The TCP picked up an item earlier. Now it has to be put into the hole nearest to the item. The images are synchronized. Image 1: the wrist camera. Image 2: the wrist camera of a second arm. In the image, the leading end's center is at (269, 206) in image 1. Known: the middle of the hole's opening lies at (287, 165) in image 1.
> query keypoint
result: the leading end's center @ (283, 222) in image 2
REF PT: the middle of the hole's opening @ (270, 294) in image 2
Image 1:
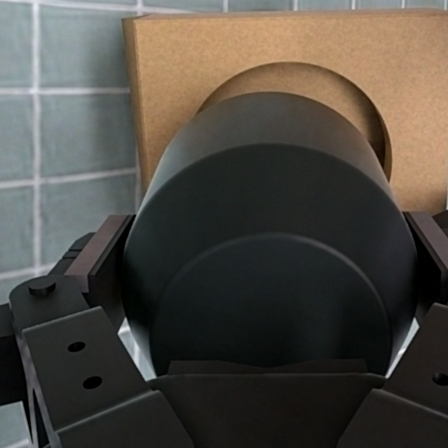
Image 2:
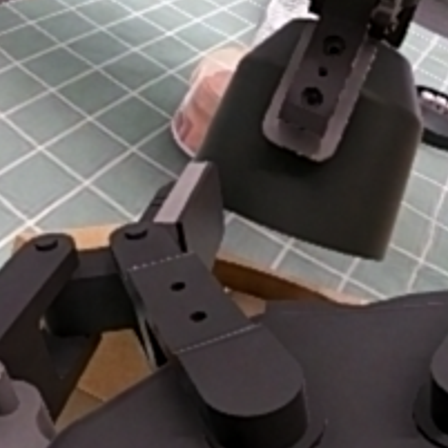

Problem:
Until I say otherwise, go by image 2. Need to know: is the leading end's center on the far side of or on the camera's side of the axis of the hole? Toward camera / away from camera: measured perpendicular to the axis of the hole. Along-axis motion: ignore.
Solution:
Far side
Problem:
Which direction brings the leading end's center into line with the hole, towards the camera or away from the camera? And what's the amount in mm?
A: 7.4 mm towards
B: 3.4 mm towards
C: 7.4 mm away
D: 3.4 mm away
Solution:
A
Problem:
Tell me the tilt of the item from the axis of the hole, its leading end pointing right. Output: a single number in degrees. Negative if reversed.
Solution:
-1
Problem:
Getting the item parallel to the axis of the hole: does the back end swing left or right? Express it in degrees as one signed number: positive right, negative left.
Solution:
-1
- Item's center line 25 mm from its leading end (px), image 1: (269, 242)
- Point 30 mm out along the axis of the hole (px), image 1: (291, 198)
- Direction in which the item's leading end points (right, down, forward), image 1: [0.00, -0.22, 0.98]
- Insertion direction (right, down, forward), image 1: [0.00, -0.24, 0.97]
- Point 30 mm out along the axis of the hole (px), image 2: (298, 215)
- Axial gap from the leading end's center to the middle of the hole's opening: 25.3 mm
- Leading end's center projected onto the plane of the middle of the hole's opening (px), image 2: (260, 286)
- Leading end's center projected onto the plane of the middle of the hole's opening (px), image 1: (268, 177)
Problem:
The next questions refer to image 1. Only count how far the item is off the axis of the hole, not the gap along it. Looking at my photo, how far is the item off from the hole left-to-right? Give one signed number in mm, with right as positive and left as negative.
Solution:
-7.2 mm
